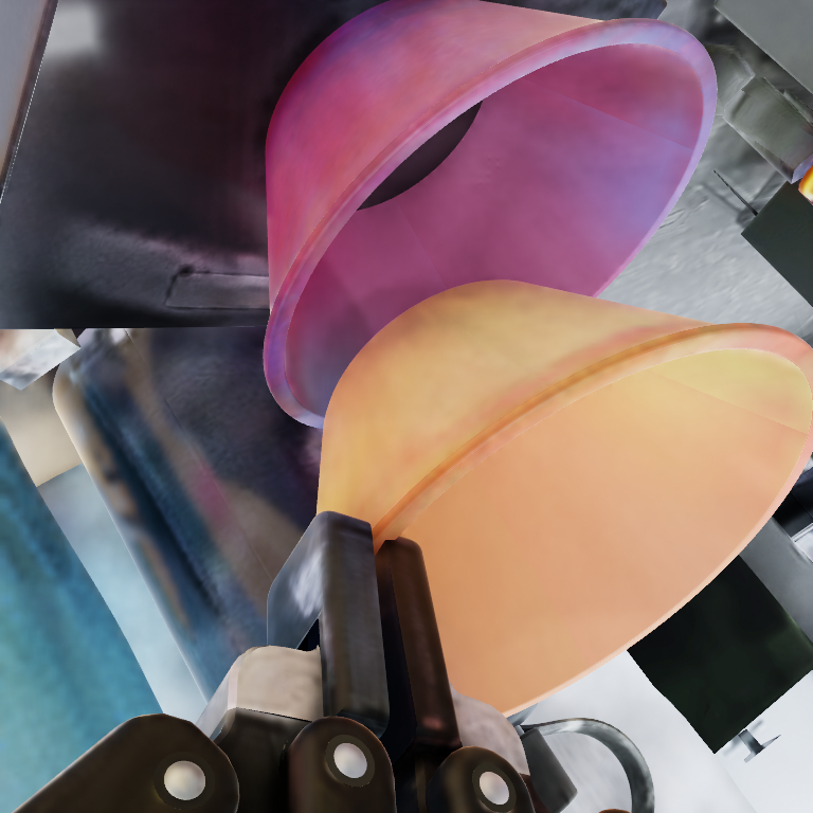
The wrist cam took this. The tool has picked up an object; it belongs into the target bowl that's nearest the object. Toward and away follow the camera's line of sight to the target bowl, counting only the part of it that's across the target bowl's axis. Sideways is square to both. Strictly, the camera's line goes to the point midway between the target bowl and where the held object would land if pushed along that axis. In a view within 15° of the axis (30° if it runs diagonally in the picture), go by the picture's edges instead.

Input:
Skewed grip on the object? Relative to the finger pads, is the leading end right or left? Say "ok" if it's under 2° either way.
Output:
left
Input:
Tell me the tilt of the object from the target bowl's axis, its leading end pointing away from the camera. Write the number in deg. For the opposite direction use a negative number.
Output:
15
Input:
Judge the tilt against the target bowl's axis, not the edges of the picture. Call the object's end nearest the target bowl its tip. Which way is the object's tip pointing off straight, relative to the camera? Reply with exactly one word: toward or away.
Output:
away
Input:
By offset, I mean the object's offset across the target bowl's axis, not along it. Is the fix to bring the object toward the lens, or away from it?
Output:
Toward the lens, 7.8 mm.
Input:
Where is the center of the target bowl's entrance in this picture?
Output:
(501, 263)
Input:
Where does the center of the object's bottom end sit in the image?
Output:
(444, 387)
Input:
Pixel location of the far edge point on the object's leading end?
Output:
(493, 438)
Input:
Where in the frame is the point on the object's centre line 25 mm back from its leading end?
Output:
(499, 460)
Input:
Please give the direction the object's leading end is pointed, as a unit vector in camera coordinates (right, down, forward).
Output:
[-0.45, -0.66, 0.60]
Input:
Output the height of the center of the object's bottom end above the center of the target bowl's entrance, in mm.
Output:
12.6
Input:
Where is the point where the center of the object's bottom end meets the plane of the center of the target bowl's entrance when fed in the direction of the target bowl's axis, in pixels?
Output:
(416, 348)
